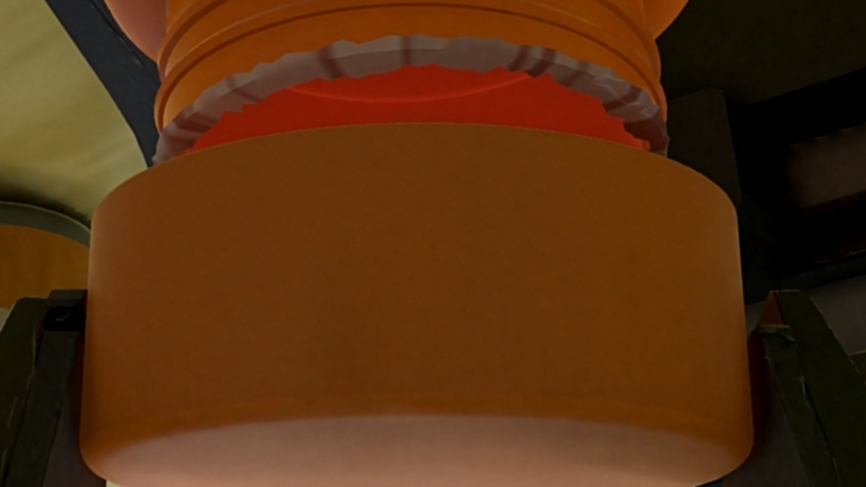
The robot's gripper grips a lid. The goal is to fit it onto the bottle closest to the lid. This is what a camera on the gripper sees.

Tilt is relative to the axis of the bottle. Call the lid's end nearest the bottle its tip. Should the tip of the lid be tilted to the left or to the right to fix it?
The tip should be tilted to the left.
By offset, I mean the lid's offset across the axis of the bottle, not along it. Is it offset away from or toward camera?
Away
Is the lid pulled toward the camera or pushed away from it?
pushed
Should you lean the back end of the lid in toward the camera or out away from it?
toward
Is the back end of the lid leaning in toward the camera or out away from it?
away
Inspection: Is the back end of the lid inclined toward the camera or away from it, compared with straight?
The back end is inclined 6° away from the camera.
